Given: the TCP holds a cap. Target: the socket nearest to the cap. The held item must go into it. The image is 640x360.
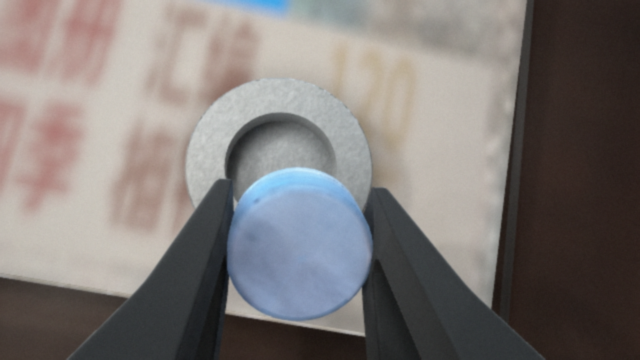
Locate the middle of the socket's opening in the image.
(281, 166)
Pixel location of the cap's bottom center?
(297, 229)
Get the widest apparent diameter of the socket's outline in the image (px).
113
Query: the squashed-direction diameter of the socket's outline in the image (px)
109
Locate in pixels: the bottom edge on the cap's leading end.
(295, 287)
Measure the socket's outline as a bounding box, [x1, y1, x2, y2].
[224, 112, 336, 222]
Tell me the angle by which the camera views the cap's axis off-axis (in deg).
22
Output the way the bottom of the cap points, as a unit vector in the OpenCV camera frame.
[-0.10, -0.26, 0.96]
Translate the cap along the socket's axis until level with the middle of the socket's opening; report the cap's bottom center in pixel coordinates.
(288, 234)
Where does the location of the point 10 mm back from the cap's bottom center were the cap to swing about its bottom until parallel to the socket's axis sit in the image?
(301, 227)
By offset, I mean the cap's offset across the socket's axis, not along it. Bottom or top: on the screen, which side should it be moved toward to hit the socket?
top
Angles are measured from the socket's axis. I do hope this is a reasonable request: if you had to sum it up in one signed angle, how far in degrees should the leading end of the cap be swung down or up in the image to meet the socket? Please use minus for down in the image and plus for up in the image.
-24°
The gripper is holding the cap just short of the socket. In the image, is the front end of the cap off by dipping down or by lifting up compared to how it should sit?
up
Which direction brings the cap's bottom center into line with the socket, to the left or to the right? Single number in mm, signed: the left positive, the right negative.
+2.3
